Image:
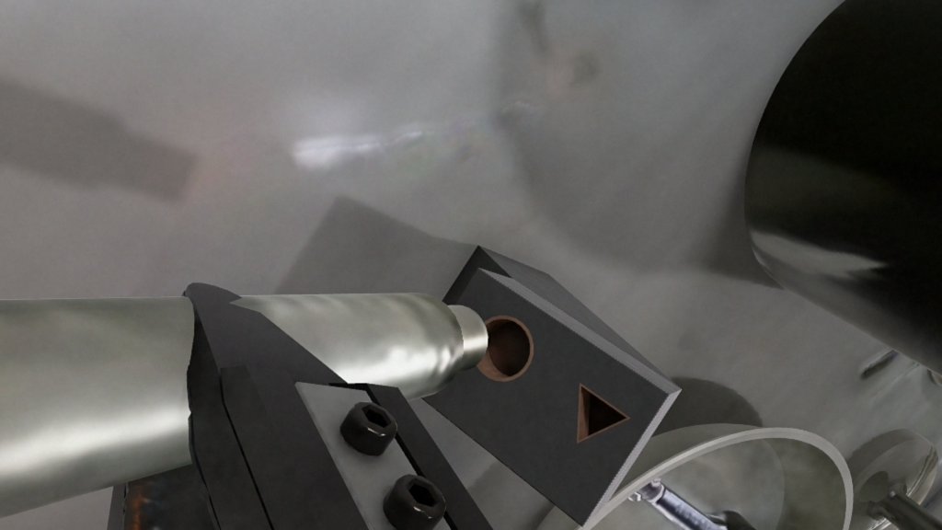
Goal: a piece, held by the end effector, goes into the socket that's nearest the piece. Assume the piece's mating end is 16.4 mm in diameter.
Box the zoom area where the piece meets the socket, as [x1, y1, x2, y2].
[310, 170, 600, 460]
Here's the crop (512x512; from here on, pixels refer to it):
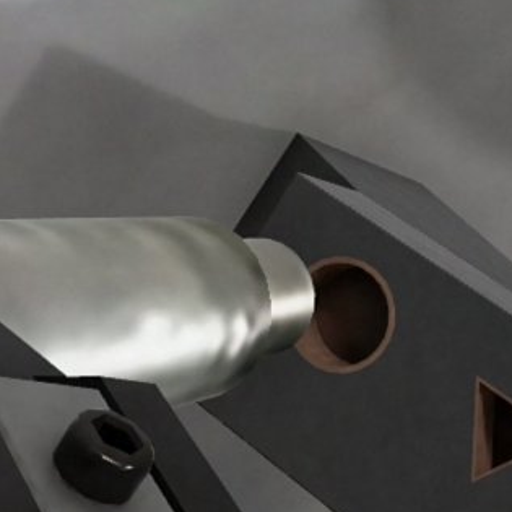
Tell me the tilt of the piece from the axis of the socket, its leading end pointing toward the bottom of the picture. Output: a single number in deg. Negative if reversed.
-6
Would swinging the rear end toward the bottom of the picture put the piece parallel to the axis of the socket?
No
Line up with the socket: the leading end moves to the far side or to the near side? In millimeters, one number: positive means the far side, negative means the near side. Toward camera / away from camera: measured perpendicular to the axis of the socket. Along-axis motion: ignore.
1.1
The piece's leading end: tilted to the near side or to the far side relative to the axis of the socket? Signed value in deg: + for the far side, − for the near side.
-4
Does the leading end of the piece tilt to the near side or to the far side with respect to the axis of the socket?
Near side
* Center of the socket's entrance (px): (339, 314)
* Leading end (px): (260, 297)
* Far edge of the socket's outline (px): (291, 311)
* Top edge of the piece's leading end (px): (261, 238)
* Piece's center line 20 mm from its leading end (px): (186, 308)
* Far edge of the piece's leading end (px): (209, 294)
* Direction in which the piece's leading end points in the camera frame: [0.45, 0.03, 0.89]
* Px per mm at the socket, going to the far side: 5.6
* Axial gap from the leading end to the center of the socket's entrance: 35.4 mm
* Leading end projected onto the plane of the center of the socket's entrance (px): (346, 302)
